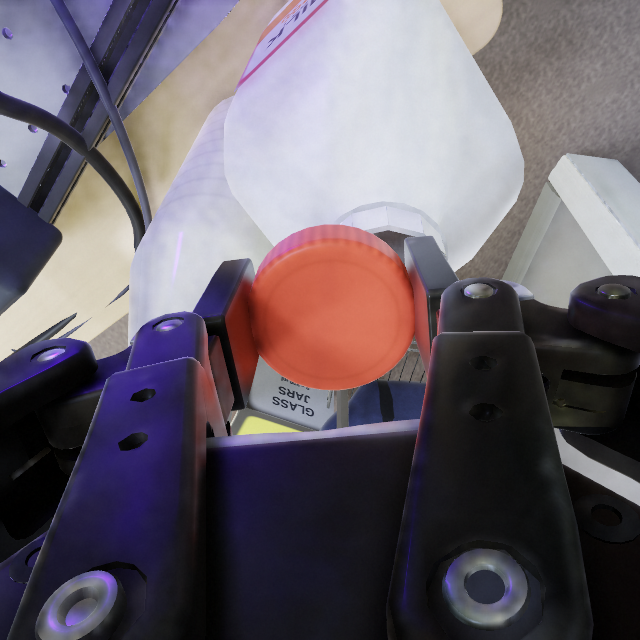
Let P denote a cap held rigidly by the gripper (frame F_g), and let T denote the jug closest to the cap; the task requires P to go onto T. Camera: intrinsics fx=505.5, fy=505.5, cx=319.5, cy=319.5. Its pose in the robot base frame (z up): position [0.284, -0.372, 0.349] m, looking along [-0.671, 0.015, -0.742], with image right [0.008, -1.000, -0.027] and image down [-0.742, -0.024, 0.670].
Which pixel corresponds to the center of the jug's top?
(383, 282)
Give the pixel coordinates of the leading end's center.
(331, 298)
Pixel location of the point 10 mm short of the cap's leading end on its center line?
(331, 317)
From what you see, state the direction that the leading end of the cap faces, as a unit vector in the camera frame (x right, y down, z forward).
[0.02, -0.48, 0.88]
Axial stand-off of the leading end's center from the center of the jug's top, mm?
7 mm
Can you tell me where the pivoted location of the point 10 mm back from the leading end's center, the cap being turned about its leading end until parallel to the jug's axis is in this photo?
(331, 325)
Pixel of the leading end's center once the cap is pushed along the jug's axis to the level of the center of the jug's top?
(332, 282)
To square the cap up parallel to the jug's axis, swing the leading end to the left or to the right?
Right
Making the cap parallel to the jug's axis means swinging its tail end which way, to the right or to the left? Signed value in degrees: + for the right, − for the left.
-2
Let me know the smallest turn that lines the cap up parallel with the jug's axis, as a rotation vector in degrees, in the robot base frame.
[0, -13, 0]
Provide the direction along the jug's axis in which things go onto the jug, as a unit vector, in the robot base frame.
[0.00, 0.00, -1.00]
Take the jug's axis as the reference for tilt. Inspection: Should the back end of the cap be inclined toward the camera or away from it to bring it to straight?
The back end should be inclined 13° away from the camera.
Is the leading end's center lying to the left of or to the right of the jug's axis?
Left
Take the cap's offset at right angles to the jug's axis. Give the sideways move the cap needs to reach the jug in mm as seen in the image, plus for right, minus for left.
+13 mm
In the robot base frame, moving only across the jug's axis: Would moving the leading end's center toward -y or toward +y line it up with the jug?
-y
